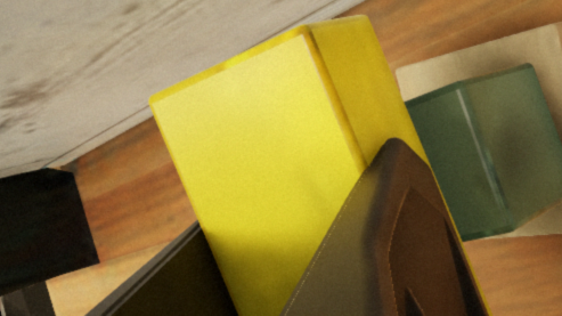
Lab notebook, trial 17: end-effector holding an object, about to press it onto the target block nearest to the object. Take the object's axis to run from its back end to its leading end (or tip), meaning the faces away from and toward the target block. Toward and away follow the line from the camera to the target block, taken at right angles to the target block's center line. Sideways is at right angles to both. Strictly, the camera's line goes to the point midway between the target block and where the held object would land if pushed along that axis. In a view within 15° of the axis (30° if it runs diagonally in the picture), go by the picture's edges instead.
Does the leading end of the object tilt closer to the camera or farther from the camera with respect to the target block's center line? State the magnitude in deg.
Farther, 19°
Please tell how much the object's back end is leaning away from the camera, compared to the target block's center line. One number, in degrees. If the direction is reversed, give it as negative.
-19
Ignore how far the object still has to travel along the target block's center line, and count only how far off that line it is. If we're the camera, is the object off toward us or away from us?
away from us
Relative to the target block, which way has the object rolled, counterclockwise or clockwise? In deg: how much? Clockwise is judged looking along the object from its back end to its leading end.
0°
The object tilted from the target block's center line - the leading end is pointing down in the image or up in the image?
Up
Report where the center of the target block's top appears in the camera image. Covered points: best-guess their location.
(422, 174)
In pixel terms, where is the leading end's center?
(361, 196)
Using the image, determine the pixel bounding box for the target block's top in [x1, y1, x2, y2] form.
[342, 78, 515, 259]
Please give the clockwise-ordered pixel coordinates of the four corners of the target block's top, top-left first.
(342, 123), (459, 78), (515, 234), (389, 259)
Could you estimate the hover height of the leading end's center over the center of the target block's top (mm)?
14 mm
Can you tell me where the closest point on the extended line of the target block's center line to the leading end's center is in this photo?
(377, 192)
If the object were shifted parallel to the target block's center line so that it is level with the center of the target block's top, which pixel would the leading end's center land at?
(406, 178)
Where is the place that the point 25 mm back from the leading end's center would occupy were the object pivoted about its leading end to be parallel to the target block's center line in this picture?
(262, 236)
